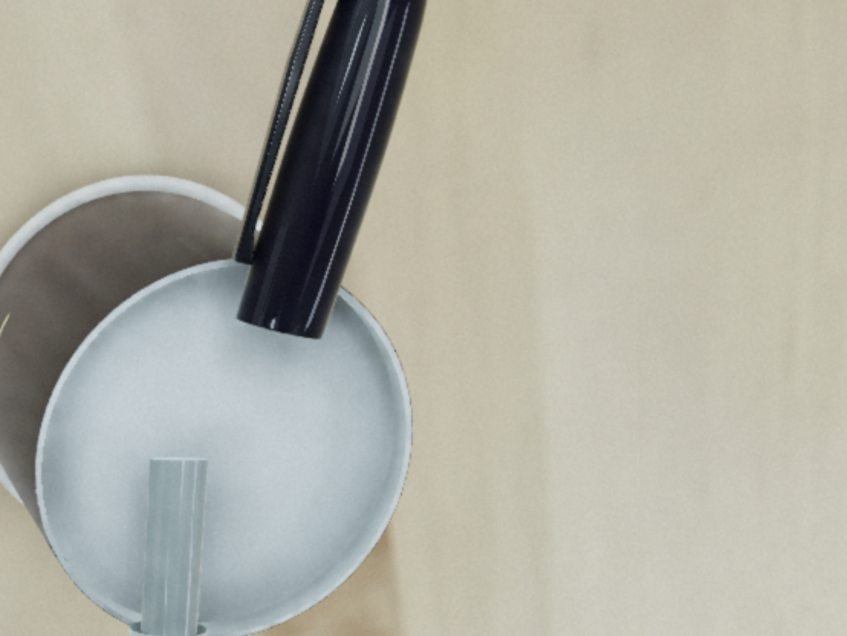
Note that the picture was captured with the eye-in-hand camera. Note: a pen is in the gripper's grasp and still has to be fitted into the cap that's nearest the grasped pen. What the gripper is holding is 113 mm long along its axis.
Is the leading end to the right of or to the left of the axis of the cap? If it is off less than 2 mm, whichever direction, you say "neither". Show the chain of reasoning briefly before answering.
Leading end at (178, 458), cap at (277, 329)
Gap along the axis ≈ 20.8 mm
Pushed straight in, it lands at (220, 316)
Its miss has a component of 59.0 px left
Scale that way ≈ 7.01 px/mm
Offset = 59.0 / 7.01 = 8.4 mm
Answer: left
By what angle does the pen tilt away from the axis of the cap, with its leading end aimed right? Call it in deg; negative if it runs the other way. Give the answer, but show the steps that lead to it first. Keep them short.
Leading end at (178, 458)
20 mm back along its center line: (171, 588)
If it were straight, that would be at (143, 579)
The difference has a component of 29.3 px right
At about 6.27 px/mm, that's 29.3 / 6.27 = 4.7 mm
Its back end leans asin(4.7 / 20) = 14° that way, so its leading end points left
Answer: -14
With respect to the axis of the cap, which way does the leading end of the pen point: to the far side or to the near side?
far side
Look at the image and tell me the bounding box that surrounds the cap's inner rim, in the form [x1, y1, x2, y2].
[242, 320, 313, 338]
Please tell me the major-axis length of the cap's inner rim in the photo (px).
73 px
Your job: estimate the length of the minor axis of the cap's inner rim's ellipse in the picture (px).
4 px
